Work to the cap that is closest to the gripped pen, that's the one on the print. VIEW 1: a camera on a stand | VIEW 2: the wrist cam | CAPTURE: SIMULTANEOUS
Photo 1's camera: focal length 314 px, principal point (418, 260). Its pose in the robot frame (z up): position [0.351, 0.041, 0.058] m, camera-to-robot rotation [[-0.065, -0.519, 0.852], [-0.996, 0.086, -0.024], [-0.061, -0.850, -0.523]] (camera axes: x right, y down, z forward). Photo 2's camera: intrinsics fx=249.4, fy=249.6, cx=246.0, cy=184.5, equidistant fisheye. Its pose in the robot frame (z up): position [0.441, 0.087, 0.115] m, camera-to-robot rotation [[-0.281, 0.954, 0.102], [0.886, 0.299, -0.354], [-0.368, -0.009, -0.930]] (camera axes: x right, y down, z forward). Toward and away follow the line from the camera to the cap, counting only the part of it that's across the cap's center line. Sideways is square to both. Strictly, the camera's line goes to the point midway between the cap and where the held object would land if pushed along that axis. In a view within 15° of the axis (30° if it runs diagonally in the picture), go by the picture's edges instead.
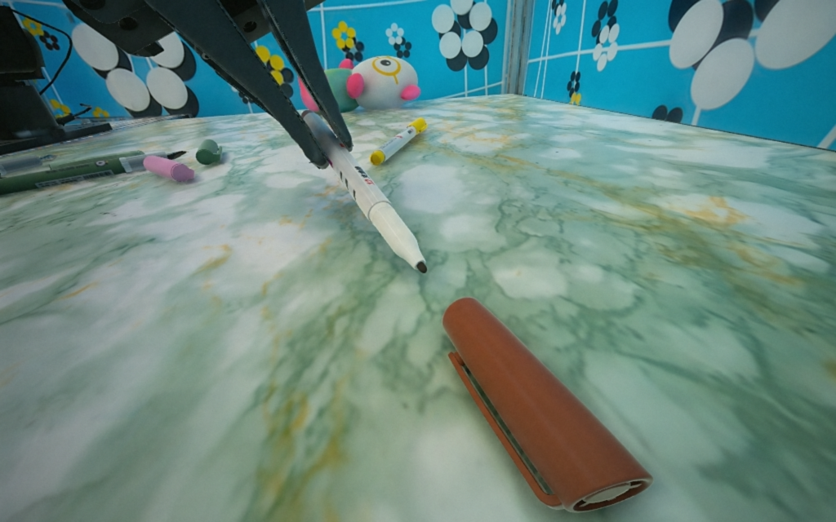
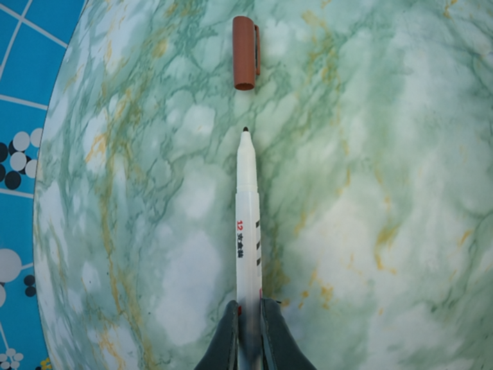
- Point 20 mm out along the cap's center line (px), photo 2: (245, 125)
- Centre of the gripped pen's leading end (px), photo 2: (245, 126)
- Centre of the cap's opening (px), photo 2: (244, 86)
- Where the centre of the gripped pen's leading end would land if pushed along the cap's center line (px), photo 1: (460, 314)
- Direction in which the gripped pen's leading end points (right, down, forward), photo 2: [-0.02, -0.96, 0.27]
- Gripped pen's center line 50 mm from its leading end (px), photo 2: (248, 234)
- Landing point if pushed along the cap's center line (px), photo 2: (244, 86)

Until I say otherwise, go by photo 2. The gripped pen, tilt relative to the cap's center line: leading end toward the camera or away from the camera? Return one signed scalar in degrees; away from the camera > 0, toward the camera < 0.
15

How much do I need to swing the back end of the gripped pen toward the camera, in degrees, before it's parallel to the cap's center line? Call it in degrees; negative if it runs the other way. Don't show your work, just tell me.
-15
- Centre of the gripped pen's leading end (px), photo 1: (425, 272)
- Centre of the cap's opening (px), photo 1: (461, 315)
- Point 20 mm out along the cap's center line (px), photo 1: (427, 274)
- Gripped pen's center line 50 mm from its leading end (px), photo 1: (363, 189)

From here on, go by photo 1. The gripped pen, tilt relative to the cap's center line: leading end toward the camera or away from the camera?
Away
